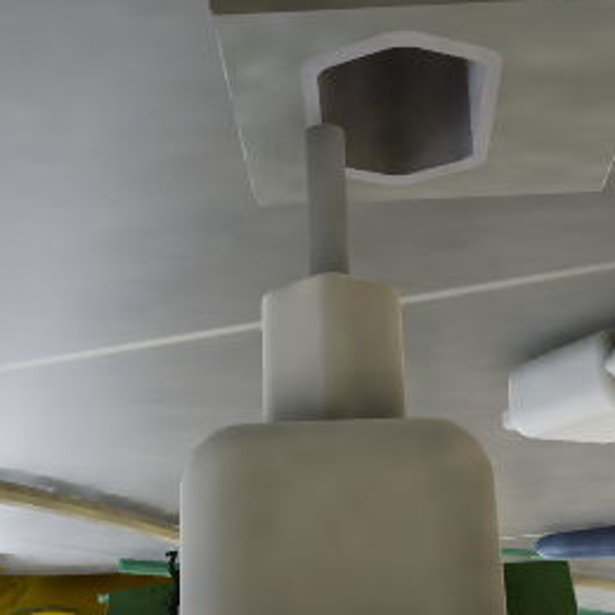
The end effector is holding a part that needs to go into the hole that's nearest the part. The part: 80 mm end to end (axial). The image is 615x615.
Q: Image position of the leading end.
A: (326, 171)
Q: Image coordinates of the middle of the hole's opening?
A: (400, 117)
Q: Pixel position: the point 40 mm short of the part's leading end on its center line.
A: (341, 557)
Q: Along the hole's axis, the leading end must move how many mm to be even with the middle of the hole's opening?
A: 1.8 mm
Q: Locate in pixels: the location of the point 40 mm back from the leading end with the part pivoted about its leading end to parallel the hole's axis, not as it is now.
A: (340, 564)
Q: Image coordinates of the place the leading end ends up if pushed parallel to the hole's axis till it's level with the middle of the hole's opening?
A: (325, 156)
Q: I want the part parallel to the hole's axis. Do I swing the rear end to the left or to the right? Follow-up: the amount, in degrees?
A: 0 degrees
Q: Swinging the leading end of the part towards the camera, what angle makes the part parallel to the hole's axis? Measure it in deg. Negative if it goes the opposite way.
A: +6
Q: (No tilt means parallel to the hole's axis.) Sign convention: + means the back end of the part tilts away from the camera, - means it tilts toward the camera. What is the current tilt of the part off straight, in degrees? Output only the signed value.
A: -6
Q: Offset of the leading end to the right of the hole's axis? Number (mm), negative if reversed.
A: -7.7
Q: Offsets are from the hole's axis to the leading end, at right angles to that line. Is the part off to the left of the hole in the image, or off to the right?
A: It's off to the left.
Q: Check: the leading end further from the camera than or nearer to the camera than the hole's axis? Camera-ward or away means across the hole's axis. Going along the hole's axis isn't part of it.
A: Further
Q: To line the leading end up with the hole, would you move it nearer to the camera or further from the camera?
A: Nearer
